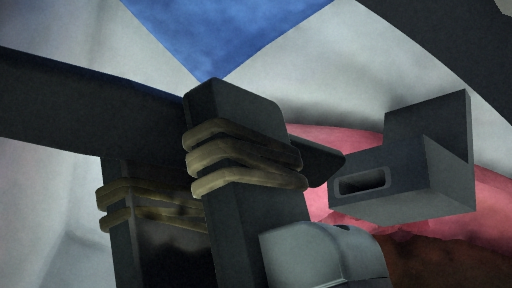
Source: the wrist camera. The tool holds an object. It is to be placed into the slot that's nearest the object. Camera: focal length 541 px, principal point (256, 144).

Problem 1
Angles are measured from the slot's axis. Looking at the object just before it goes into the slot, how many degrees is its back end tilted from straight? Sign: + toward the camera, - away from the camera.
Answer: +5°
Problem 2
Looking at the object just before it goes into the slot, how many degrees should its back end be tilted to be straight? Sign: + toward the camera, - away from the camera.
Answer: -5°
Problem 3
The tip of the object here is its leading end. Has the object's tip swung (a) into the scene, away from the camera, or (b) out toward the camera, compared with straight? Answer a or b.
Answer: a
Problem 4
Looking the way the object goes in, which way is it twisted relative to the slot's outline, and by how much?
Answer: Counterclockwise, 29°
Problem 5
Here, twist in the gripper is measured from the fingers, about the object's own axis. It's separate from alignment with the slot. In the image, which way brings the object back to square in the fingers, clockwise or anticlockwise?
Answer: clockwise
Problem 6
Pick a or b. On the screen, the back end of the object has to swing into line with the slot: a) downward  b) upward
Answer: b
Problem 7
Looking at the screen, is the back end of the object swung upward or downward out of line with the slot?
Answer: downward
